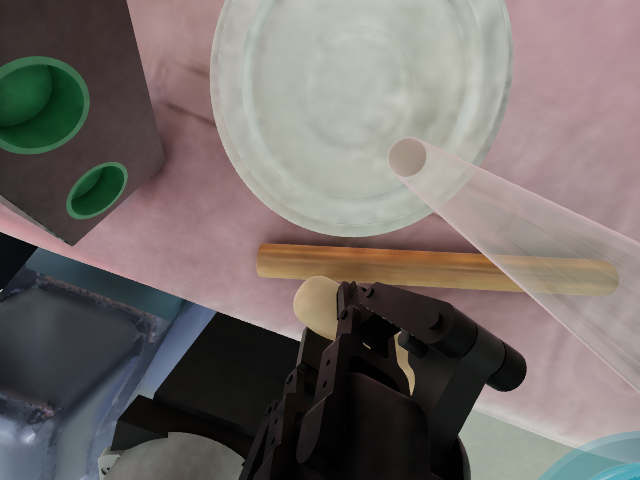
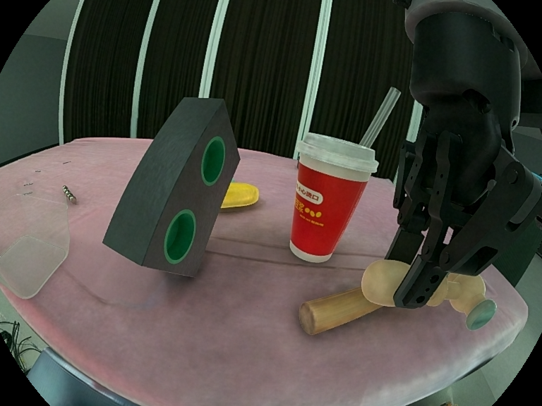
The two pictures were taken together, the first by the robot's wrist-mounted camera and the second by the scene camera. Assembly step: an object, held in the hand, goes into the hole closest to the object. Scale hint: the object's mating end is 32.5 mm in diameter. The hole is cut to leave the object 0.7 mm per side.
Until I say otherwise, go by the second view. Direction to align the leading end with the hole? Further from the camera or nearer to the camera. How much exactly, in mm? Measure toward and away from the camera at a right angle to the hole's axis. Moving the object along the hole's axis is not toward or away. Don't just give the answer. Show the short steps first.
The second view: leading end at (364, 278), hole at (181, 237)
The first view: leading end at (299, 289), hole at (99, 191)
Let g be the gap along the axis, d the offset away from the second view's camera, and s the offset downward in the second view
s ≈ -5.3 mm
In the second view it looks 118.4 mm out along the axis: 0.87 g + 0.49 d + 0.01 s = 118.4
In the first view it looks -13.7 mm across the axis (down is positive): -0.99 d + 0.11 s = -13.7
Solving: g = 128.7 mm, d = 13.2 mm
So: nearer, 13.2 mm
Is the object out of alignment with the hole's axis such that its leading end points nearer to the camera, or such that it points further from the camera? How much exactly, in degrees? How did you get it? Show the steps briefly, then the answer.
If it were straight, the object would be seen about 112° from end-on
It's seen about 112° from end-on
Its rear end leans 112 - 112 = 0°
So: 0°
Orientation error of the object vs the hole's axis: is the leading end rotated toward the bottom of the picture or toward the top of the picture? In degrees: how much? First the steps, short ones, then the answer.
Leading end at (364, 278)
50 mm back along its center line: (420, 287)
If it were straight, that would be at (419, 287)
The difference has a component of 0.2 px toward the top of the picture
At about 1.3 px/mm, that's 0.2 / 1.3 = 0.2 mm
Its rear end leans asin(0.2 / 50) = 0° that way
So: 0°
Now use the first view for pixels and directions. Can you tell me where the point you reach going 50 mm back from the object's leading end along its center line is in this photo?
(363, 330)
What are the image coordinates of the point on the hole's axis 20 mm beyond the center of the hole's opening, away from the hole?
(131, 210)
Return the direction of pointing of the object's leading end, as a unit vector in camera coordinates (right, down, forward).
[-0.82, -0.56, -0.11]
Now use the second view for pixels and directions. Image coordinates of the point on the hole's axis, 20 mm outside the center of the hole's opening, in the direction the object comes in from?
(206, 246)
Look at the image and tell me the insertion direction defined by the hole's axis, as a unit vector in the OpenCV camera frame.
[-0.96, -0.24, 0.14]
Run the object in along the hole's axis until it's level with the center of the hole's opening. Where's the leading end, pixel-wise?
(191, 232)
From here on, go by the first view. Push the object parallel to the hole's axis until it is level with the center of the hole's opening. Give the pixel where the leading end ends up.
(113, 170)
